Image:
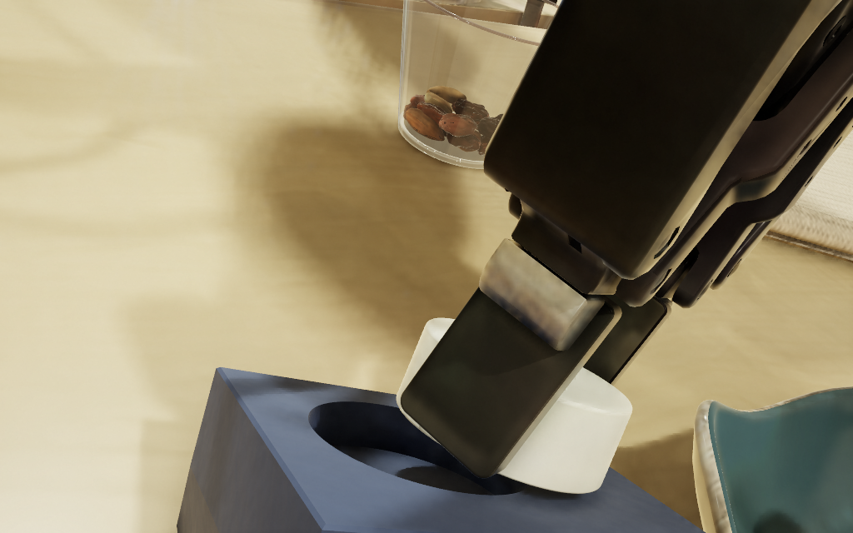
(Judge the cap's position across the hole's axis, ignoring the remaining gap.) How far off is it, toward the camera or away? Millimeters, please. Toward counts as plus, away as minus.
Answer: -5.7 mm
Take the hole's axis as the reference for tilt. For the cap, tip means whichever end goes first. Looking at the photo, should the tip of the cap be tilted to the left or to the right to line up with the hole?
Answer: To the right.
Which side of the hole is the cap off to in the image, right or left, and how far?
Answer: Right, 14.3 mm
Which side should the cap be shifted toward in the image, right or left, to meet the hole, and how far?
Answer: Left, 14.3 mm
